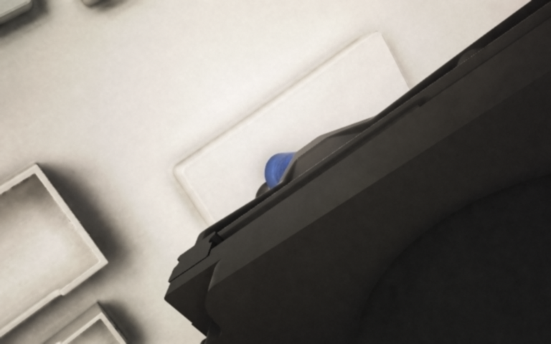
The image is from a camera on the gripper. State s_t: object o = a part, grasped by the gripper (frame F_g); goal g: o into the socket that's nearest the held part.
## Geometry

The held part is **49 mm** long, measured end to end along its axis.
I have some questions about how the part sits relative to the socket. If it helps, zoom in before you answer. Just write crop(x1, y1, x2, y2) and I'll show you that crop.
crop(200, 110, 340, 250)
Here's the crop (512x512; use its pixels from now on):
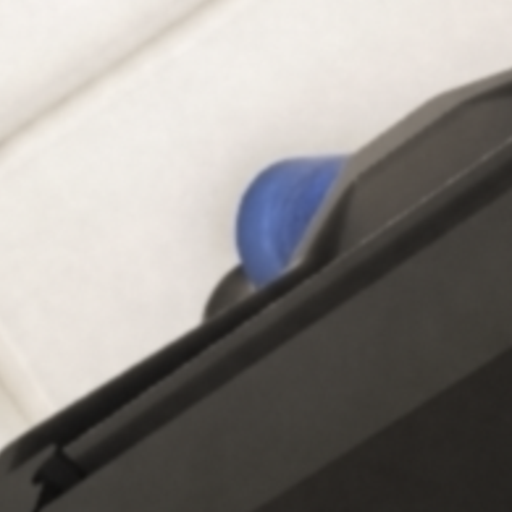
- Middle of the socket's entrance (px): (273, 332)
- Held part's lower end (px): (298, 233)
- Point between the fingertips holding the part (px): (459, 195)
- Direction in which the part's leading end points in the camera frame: [-0.42, 0.01, 0.91]
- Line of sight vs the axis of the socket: 25.6°
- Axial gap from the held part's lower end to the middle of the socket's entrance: 2 mm
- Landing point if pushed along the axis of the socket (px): (291, 232)

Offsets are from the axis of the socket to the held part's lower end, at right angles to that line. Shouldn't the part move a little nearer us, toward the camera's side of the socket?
Yes

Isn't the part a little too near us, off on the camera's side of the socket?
No

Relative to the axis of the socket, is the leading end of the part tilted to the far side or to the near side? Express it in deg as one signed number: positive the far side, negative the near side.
0.3

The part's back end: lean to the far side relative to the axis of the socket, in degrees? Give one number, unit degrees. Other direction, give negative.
-0.3
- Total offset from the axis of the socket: 11 mm
